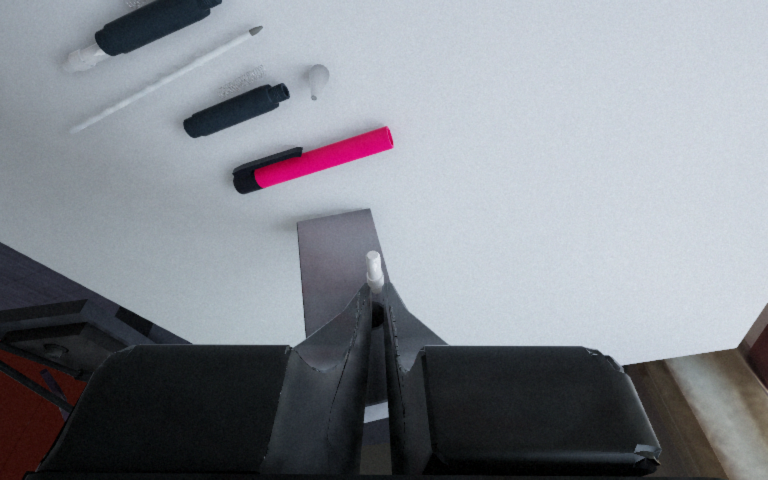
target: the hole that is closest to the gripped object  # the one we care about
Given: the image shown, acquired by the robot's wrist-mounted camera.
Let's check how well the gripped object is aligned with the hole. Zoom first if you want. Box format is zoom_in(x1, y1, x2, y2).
zoom_in(330, 220, 440, 330)
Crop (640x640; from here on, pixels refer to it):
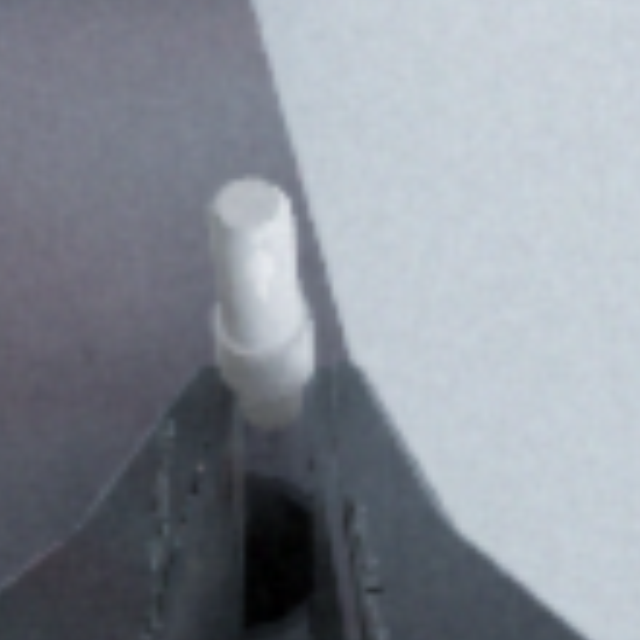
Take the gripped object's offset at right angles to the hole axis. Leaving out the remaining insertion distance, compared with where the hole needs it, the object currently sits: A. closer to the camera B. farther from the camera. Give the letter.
B
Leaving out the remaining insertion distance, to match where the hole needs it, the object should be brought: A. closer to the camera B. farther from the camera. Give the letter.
A
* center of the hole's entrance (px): [245, 555]
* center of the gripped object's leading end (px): [271, 402]
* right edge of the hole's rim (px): [323, 544]
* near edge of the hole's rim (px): [254, 627]
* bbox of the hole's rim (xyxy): [167, 486, 322, 628]
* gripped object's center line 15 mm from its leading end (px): [256, 271]
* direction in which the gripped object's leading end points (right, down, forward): [0.05, 0.65, 0.76]
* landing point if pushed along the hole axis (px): [285, 519]
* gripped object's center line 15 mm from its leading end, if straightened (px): [255, 271]
